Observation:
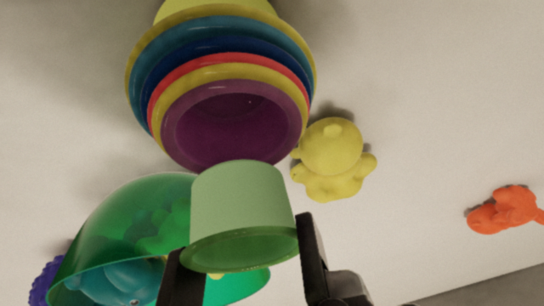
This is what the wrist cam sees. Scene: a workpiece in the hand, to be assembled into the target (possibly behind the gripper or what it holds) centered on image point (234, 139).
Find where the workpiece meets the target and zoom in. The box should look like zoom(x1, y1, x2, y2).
zoom(140, 40, 380, 280)
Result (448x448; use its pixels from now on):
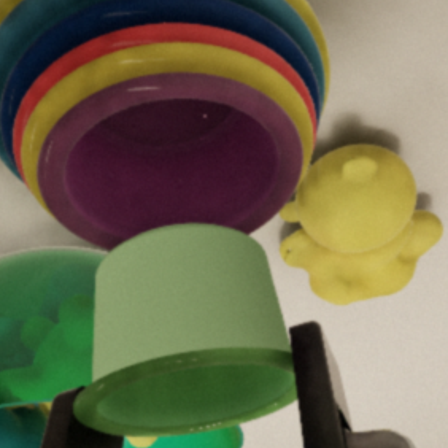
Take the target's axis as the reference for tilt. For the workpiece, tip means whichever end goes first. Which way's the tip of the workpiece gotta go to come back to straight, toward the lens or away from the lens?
Away
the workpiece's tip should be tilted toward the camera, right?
no
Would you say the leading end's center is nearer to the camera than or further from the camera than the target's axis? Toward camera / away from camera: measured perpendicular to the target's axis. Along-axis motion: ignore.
Further
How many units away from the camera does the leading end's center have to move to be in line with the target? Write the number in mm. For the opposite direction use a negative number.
-30.1
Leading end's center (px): (182, 265)
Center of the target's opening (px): (176, 185)
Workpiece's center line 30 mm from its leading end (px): (195, 375)
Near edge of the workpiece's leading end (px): (176, 220)
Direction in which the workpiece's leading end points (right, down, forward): [-0.16, -0.81, 0.56]
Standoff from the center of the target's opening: 1.6 mm
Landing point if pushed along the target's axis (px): (181, 260)
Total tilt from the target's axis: 4°
